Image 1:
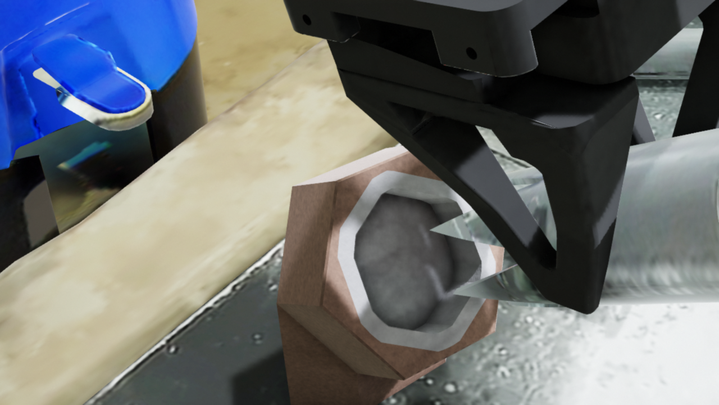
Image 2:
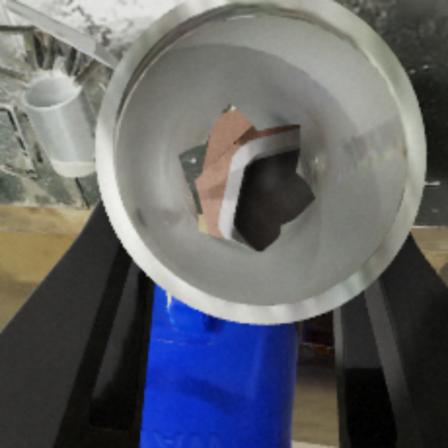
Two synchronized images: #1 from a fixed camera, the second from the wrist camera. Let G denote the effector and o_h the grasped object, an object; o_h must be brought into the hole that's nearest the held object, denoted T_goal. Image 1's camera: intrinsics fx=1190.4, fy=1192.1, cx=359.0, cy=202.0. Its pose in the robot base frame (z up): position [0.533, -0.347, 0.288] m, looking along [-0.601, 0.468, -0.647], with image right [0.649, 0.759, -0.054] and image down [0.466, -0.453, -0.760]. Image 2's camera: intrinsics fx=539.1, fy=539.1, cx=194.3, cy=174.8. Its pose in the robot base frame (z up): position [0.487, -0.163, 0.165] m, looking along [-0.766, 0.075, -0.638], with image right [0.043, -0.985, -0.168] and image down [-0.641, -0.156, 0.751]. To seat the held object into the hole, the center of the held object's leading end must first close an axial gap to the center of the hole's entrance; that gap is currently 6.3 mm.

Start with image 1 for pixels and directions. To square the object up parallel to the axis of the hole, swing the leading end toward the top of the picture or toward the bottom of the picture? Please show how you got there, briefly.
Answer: Leading end at (485, 242)
50 mm back along its center line: (600, 227)
If it were straight, that would be at (604, 239)
The difference has a component of 11.4 px toward the top of the picture
At about 4.01 px/mm, that's 11.4 / 4.01 = 2.8 mm
Its tail end leans asin(2.8 / 50) = 3° that way, so its leading end points toward the bottom of the picture
Answer: up
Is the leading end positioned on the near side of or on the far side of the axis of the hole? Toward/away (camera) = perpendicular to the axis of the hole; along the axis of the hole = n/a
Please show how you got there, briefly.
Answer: Leading end at (485, 242), hole at (419, 259)
Gap along the axis ≈ 6.3 mm
Pushed straight in, it lands at (472, 242)
Its miss has a component of 53.0 px to the far side
Scale that way ≈ 2.88 px/mm
Offset = 53.0 / 2.88 = 18.4 mm
Answer: far side
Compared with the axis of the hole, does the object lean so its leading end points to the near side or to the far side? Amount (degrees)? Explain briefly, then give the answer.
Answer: If it were straight, the object would be seen about 36° from end-on
It's seen about 35° from end-on
Its tail end leans 36 - 35 = 1° to the near side, so its leading end points to the far side
Answer: 1° to the far side
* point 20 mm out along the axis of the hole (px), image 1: (460, 258)
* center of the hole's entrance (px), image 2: (297, 209)
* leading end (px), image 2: (243, 184)
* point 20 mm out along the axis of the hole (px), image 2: (306, 206)
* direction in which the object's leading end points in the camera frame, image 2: [0.08, 0.05, 1.00]
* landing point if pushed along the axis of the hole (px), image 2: (242, 186)
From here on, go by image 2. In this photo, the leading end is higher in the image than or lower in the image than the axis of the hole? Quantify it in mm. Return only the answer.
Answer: 7.5 mm higher
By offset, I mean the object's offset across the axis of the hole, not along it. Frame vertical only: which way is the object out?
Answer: Toward the top
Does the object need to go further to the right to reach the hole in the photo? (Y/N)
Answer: Y
